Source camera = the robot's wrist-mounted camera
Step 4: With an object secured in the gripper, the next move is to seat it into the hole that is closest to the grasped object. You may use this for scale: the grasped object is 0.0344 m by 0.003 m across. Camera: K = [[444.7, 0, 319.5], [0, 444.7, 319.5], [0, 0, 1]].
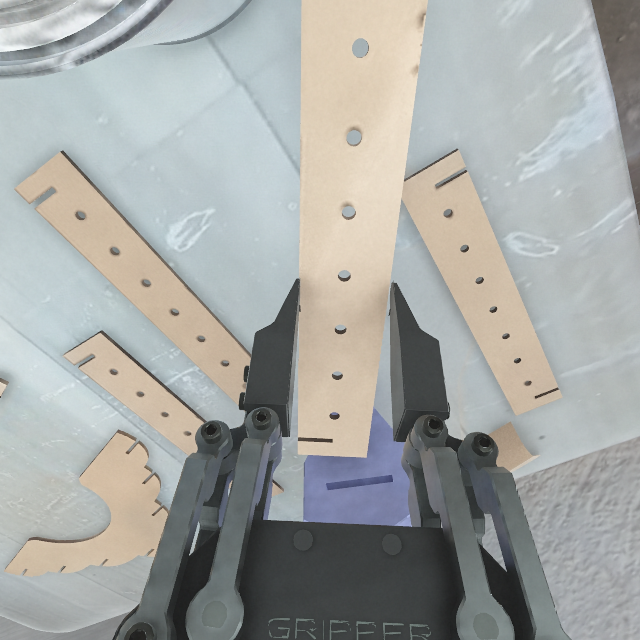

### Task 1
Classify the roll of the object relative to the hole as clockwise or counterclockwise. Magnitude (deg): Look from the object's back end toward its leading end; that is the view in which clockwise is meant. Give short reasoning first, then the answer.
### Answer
Across its leading end, its midline runs from (297, 452) to (366, 455)
Matched to the hole, that would run from (297, 453) to (366, 453)
So it's rolled about 3° clockwise
Answer: 3 degrees clockwise
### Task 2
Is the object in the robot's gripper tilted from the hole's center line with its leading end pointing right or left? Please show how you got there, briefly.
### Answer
Leading end at (332, 453)
50 mm back along its center line: (337, 377)
If it were straight, that would be at (313, 381)
The difference has a component of 24.1 px right
At about 2.27 px/mm, that's 24.1 / 2.27 = 10.6 mm
Its back end leans asin(10.6 / 50) = 12° that way, so its leading end points left
Answer: left
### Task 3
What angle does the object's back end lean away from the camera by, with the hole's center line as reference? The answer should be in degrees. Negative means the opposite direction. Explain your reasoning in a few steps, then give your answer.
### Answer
If it were straight, the object would be seen about 39° from end-on
It's seen about 40° from end-on
Its back end leans 40 - 39 = 1° away from the camera, so its leading end points toward the camera
Answer: 1
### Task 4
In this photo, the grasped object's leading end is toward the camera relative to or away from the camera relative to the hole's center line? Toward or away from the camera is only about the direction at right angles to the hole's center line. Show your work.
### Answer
Leading end at (332, 453), hole at (359, 482)
Gap along the axis ≈ 25.0 mm
Pushed straight in, it lands at (339, 483)
Its miss has a component of 4.0 px away from the camera
Scale that way ≈ 1.64 px/mm
Offset = 4.0 / 1.64 = 2.4 mm
Answer: away
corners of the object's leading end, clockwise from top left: (298, 449), (366, 452), (366, 457), (297, 454)
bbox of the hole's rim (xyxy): [325, 474, 393, 490]
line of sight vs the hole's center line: 35 degrees
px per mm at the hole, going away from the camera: 1.7
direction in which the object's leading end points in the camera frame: [-0.03, 0.84, 0.54]
